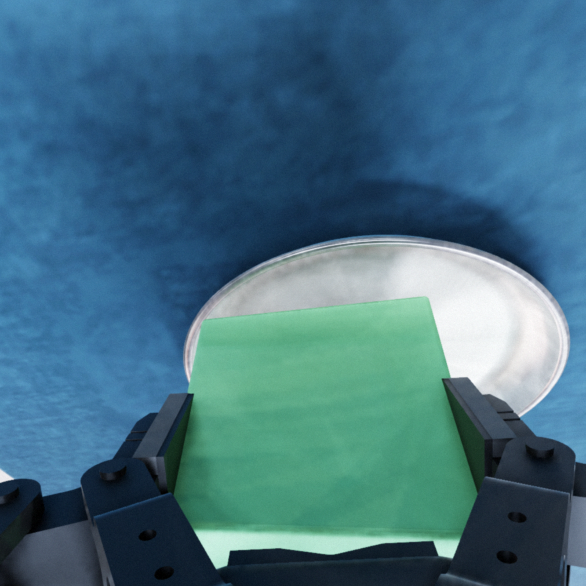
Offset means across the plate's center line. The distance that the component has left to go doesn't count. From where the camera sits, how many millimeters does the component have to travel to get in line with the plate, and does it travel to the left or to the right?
17.8 mm, to the right
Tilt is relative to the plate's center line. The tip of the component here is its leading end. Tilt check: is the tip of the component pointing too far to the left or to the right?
left
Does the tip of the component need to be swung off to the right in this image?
Yes.
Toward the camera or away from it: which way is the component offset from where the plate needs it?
Toward
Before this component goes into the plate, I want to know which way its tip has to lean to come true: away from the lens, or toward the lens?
Toward the lens
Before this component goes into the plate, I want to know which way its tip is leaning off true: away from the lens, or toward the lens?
Away from the lens
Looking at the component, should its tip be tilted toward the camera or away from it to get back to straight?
toward
